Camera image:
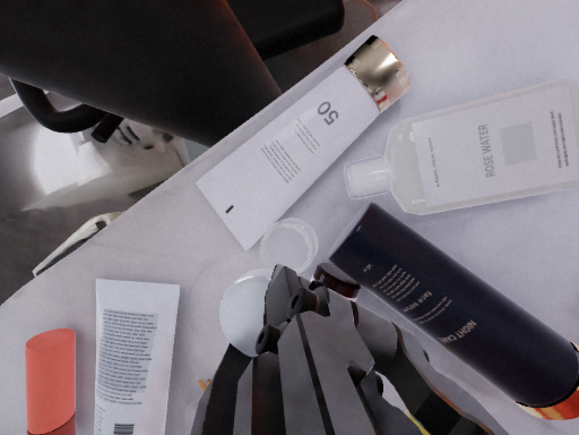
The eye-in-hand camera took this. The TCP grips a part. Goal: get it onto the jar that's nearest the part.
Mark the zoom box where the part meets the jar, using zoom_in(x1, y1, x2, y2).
zoom_in(200, 230, 400, 430)
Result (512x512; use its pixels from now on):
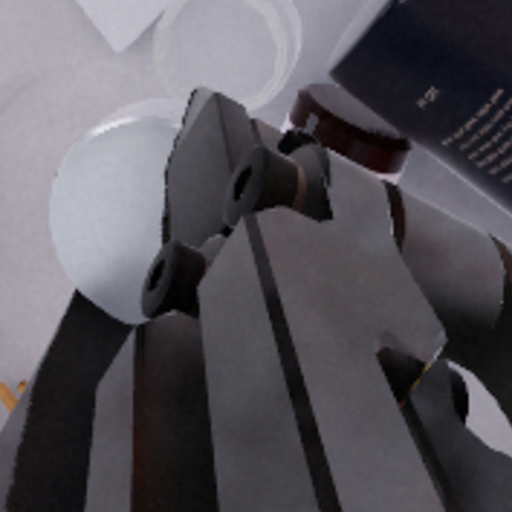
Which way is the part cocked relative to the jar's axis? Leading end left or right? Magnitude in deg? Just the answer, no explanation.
Left, 2°
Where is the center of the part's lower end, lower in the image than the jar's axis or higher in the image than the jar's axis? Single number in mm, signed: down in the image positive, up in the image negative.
18.0
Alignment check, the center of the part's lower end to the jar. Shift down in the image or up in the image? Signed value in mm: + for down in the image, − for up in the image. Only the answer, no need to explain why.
-18.0
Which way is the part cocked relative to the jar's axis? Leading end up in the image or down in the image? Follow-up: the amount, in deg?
Down, 3°
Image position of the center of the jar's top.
[216, 53]
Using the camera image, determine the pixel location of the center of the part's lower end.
[169, 195]
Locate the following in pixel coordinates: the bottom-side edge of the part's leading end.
[169, 292]
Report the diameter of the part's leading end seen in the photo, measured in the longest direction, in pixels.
202 px
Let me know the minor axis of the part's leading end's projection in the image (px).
185 px
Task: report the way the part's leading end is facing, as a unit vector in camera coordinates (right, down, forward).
[0.18, -0.04, 0.98]
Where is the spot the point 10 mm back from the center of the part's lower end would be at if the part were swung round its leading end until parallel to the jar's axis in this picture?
[151, 221]
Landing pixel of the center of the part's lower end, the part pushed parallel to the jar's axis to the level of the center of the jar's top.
[216, 128]
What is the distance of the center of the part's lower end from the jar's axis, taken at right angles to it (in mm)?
18.0 mm
